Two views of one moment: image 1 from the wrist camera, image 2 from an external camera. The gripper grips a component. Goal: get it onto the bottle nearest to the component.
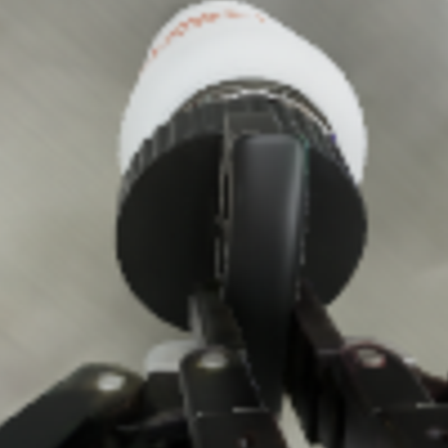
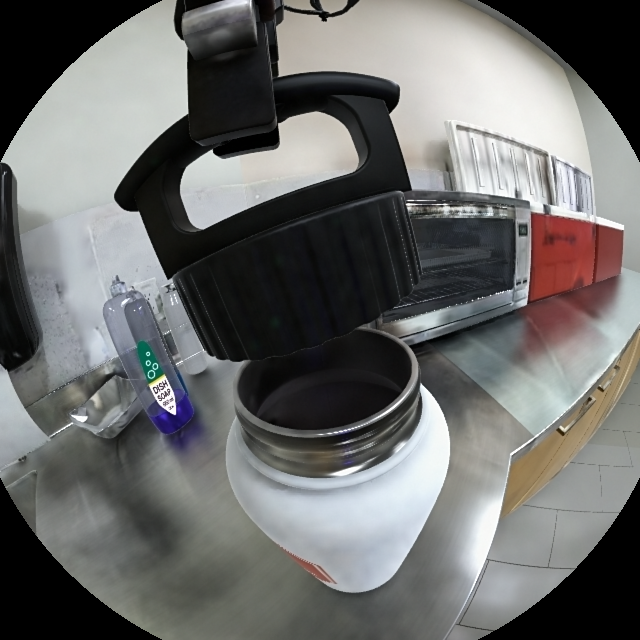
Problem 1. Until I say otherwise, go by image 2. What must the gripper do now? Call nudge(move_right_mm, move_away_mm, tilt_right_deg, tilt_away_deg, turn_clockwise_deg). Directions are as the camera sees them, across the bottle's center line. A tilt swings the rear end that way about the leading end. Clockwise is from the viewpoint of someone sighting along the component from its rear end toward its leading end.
nudge(0.9, -6.0, 10, 2, 0)

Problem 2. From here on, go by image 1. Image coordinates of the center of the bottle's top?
[247, 184]

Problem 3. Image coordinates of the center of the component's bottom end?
[232, 207]

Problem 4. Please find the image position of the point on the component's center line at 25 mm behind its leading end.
[241, 252]

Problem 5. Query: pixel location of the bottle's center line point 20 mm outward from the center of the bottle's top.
[253, 203]

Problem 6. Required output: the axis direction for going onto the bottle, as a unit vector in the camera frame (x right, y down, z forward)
[0.09, -0.37, 0.92]

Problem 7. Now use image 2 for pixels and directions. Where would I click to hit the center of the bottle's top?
[322, 363]

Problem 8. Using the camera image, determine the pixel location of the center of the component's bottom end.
[307, 293]

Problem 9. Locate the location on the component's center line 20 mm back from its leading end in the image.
[284, 231]

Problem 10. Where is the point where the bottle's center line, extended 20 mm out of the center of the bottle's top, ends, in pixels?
[312, 303]

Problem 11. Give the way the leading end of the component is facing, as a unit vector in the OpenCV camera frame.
[0.32, 0.86, 0.39]

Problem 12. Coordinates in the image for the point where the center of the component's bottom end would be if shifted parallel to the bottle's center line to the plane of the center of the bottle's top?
[317, 355]

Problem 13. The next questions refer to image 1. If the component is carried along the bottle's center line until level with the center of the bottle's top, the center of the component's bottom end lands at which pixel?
[228, 186]
